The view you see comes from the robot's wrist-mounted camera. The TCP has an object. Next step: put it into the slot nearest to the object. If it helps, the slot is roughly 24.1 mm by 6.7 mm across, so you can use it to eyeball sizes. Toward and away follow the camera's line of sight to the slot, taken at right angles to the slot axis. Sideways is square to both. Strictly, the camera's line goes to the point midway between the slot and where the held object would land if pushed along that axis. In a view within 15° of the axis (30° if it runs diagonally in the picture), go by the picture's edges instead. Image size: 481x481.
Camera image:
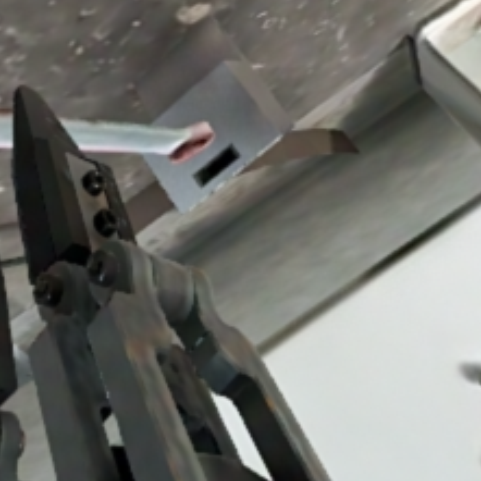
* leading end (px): (200, 143)
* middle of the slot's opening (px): (216, 166)
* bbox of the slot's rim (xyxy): [195, 146, 237, 185]
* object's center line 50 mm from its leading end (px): (148, 140)
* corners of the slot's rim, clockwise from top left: (195, 174), (229, 146), (237, 157), (203, 185)
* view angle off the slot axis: 19°
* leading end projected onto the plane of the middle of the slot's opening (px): (221, 134)
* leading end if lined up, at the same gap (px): (194, 178)
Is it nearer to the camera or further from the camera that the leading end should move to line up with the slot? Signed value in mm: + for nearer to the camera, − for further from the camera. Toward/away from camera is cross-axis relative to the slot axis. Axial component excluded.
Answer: -10.0
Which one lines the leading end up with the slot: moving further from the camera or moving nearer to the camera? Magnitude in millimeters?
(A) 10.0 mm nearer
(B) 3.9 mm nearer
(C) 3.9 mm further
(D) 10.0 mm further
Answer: D
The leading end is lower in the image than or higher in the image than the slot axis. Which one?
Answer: higher
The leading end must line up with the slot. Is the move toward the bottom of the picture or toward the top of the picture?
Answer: down
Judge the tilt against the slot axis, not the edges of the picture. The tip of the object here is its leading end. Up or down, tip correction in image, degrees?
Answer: Up 10°
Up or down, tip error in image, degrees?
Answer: Down 10°
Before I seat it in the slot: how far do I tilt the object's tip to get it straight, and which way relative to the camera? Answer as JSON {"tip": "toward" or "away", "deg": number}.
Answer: {"tip": "away", "deg": 2}
